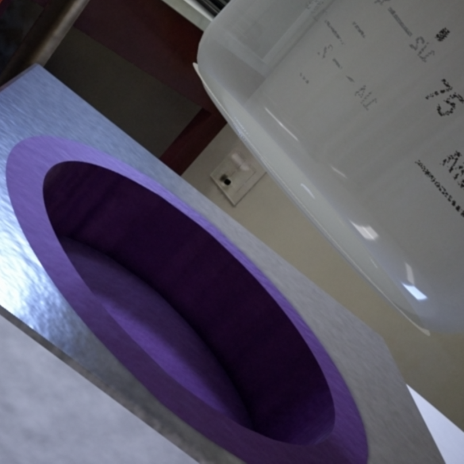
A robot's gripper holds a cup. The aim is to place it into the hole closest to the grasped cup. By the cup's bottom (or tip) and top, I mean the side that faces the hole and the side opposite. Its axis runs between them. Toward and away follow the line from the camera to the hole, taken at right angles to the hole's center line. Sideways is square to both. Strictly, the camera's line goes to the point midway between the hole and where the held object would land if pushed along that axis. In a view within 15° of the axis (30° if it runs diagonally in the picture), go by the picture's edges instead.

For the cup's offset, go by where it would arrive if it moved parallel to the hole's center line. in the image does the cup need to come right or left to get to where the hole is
left
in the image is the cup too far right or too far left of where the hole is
too far right
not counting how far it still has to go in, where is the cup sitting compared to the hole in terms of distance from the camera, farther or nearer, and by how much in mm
nearer, 4.7 mm
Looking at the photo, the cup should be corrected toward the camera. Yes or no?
No
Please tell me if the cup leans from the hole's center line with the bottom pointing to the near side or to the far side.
near side
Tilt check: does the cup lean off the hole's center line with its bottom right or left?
left
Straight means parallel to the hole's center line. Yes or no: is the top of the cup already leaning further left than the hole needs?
no
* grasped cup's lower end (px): (302, 195)
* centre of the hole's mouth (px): (193, 285)
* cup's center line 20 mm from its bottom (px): (394, 122)
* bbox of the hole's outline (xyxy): [42, 161, 335, 444]
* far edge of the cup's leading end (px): (307, 186)
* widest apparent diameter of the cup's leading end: 358 px
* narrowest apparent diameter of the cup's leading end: 25 px
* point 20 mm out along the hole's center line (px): (261, 214)
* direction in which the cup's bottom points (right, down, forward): [-0.72, 0.64, 0.28]
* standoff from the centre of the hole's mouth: 28.5 mm
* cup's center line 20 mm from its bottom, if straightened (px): (384, 111)
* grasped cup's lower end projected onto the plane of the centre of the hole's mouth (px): (198, 302)
